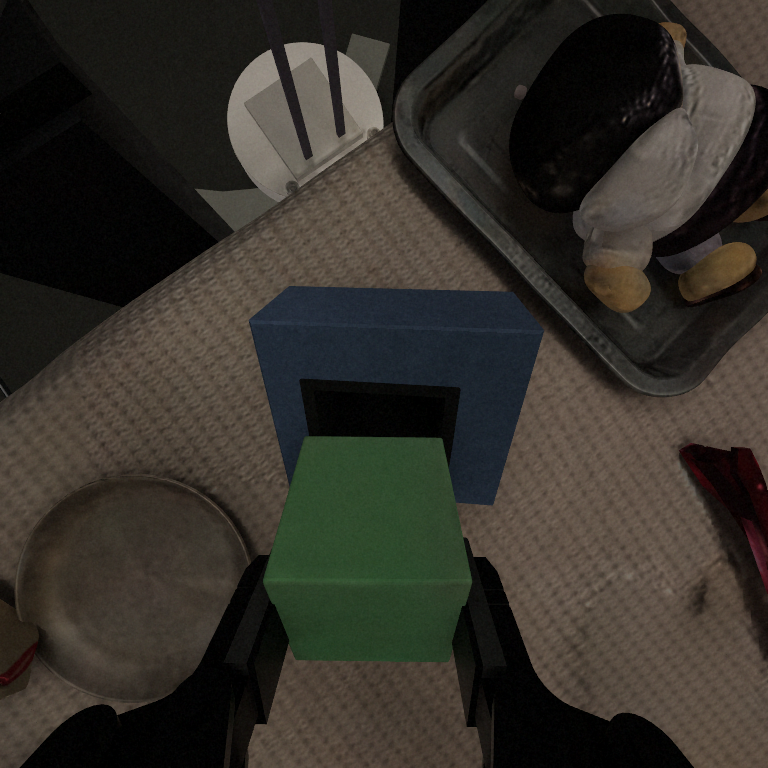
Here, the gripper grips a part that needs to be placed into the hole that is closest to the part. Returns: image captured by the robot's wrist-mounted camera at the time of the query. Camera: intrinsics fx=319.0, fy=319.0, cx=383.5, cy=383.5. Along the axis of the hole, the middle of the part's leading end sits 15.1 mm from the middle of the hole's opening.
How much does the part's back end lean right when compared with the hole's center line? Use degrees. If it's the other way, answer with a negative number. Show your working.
Leading end at [375, 482]
30 mm back along its center line: [371, 556]
If it were straight, that would be at [364, 556]
The difference has a component of 7.1 px right
At about 3.09 px/mm, that's 7.1 / 3.09 = 2.3 mm
Its back end leans asin(2.3 / 30) = 4° that way, so its leading end points left
Final answer: 4
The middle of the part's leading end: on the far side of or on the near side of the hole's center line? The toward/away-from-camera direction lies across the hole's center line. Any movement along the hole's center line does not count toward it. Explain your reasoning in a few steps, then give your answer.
Leading end at [375, 482], hole at [379, 442]
Gap along the axis ≈ 15.1 mm
Pushed straight in, it lands at [379, 454]
Its miss has a component of 11.9 px to the far side
Scale that way ≈ 1.66 px/mm
Offset = 11.9 / 1.66 = 7.2 mm
Final answer: Far side
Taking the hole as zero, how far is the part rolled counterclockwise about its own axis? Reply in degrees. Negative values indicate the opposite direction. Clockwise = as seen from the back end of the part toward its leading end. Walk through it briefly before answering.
Across its leading end, its midline runs from [313, 481] to [437, 482]
Matched to the hole, that would run from [313, 481] to [437, 482]
So it's rolled about 0°
Final answer: 0
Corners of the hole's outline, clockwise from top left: [313, 390], [446, 397], [434, 487], [326, 479]
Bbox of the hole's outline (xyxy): [313, 390, 446, 487]
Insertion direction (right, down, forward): [0.09, -0.54, 0.83]
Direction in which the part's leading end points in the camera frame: [0.02, -0.55, 0.84]
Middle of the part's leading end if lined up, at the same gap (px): [375, 469]
